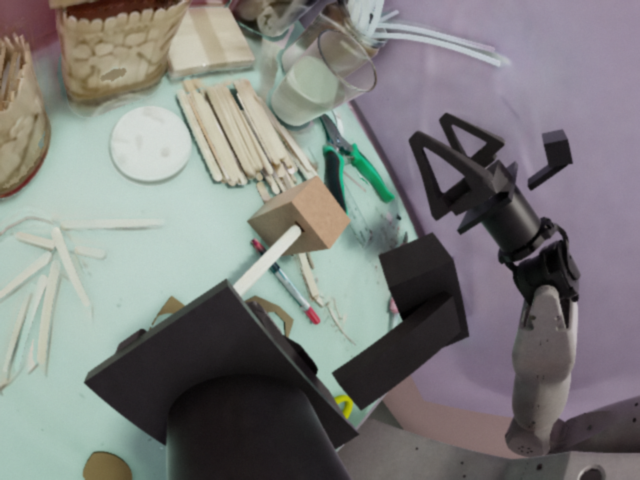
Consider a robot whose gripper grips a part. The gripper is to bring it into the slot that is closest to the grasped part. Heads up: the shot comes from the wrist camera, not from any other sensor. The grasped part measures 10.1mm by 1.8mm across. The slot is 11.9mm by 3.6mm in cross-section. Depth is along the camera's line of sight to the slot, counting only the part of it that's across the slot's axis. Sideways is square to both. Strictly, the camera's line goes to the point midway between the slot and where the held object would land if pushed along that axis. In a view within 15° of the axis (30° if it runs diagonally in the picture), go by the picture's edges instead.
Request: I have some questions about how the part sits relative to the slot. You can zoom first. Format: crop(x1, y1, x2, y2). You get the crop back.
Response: crop(240, 180, 340, 280)
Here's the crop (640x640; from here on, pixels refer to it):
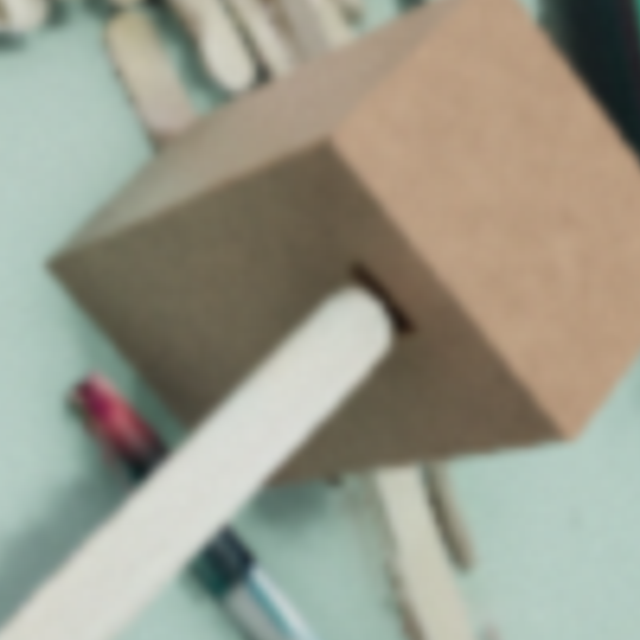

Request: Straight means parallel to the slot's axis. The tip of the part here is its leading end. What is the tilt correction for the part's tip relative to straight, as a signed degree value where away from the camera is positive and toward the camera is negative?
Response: -6°

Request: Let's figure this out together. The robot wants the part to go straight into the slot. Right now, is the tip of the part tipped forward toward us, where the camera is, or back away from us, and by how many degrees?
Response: Back away from us, 6 degrees.

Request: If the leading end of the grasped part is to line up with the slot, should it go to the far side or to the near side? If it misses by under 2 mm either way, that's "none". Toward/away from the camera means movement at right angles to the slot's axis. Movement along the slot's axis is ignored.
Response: none

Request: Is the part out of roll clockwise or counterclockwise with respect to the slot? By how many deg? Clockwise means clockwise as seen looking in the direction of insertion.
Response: Unclear from this view: probably between 15° clockwise and 23° counterclockwise. A closer look or another angle would help.
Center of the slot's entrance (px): (381, 299)
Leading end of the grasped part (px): (376, 305)
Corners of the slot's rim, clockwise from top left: (346, 267), (361, 262), (417, 331), (401, 335)
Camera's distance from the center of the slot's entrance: 24.0 cm
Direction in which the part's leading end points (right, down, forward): [0.52, -0.60, 0.61]
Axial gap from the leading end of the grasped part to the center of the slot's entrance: 1 mm
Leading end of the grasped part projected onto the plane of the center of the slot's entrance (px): (381, 300)
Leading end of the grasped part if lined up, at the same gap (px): (377, 304)
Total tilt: 7°
